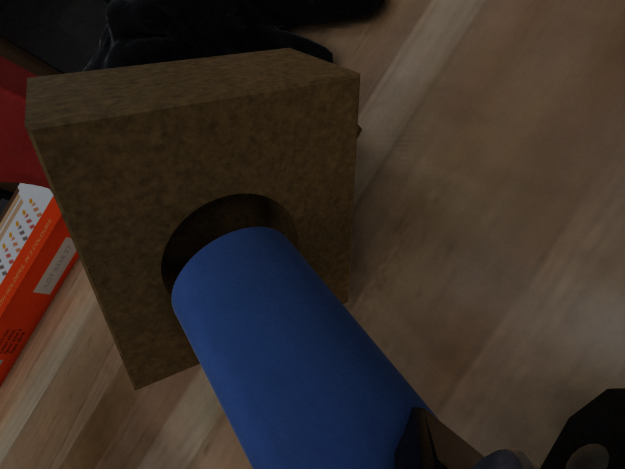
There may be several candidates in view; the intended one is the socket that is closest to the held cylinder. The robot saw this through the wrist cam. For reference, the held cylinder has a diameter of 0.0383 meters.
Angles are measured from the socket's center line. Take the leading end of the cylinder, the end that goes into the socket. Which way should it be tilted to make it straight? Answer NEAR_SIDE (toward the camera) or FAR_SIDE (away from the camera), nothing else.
FAR_SIDE

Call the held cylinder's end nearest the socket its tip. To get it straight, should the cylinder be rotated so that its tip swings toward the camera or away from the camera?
Away from the camera

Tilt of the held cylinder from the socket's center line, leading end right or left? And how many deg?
1 degree left

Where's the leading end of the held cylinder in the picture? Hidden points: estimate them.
(234, 276)

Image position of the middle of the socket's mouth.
(234, 258)

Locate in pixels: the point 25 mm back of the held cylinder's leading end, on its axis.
(277, 341)

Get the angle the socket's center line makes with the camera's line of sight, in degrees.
39

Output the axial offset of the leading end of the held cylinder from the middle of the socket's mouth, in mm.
7

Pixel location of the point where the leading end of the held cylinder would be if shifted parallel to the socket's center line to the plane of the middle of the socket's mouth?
(226, 263)

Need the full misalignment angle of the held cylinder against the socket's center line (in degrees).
12
